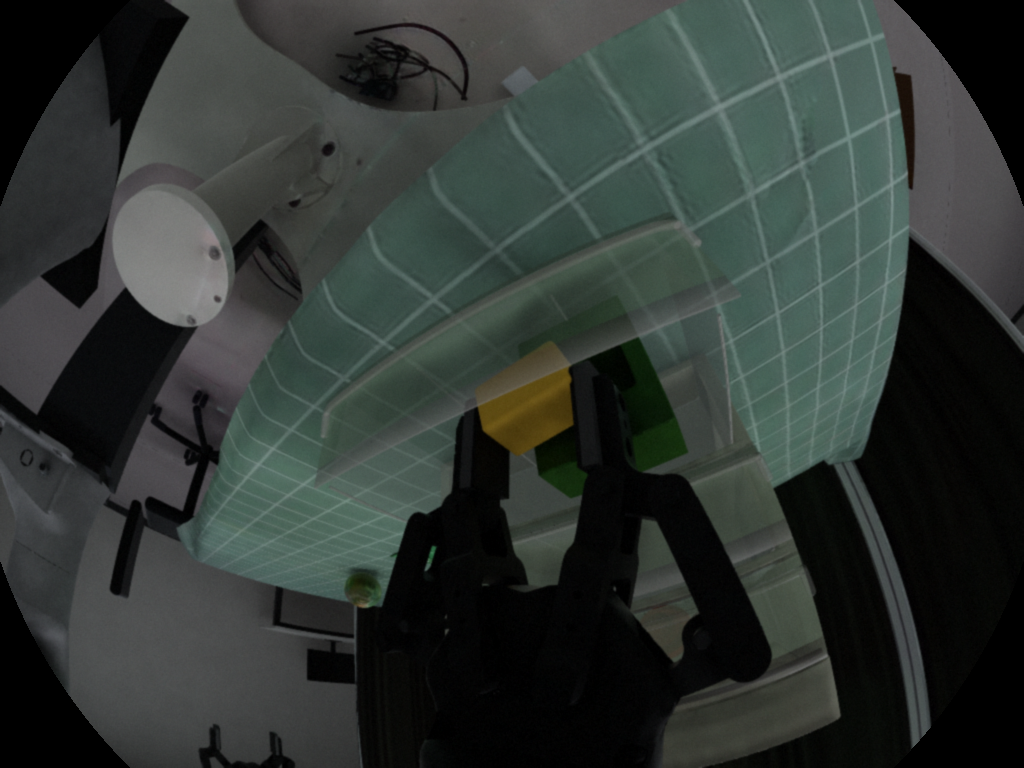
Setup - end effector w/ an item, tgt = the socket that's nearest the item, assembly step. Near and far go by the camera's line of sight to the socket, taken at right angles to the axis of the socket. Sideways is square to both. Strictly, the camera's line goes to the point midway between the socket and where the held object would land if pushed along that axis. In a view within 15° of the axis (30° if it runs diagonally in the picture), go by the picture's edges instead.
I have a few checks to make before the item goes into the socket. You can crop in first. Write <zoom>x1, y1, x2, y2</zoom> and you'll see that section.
<zoom>440, 300, 680, 540</zoom>
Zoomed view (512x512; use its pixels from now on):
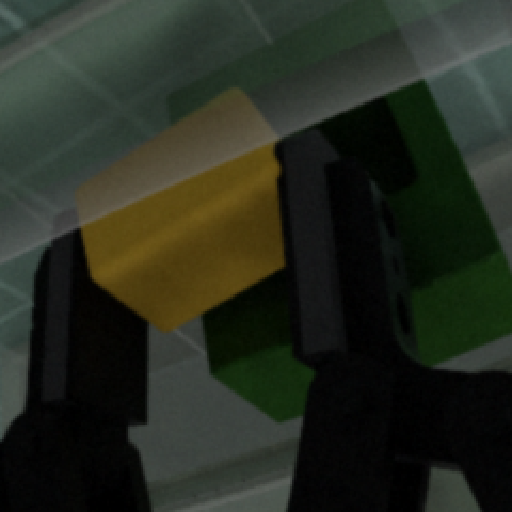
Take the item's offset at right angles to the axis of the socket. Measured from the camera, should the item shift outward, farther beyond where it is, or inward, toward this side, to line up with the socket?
Outward
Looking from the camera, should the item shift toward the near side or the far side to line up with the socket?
Far side
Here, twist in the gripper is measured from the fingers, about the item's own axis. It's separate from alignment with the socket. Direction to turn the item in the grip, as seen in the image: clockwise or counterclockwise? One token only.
clockwise
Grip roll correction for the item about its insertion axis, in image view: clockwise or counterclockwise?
clockwise
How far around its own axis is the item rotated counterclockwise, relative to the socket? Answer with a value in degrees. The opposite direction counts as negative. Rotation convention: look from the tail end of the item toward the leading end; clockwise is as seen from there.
+8
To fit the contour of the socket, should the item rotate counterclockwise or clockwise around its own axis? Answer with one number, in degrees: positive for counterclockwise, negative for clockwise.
-8
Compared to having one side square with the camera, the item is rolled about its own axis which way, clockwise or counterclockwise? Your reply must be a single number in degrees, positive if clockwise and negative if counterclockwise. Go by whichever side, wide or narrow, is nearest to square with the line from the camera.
+19
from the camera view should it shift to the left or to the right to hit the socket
to the right
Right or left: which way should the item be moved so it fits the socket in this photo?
right
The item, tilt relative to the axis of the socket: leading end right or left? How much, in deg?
1° right
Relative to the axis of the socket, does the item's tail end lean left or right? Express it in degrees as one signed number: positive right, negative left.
-1
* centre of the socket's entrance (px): (315, 174)
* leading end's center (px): (231, 245)
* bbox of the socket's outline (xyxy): [222, 92, 421, 260]
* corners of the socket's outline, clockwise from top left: (222, 169), (383, 92), (421, 180), (241, 260)
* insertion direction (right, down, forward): [0.52, 0.52, 0.67]
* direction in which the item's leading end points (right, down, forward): [0.54, 0.53, 0.66]
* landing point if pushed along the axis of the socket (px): (242, 256)
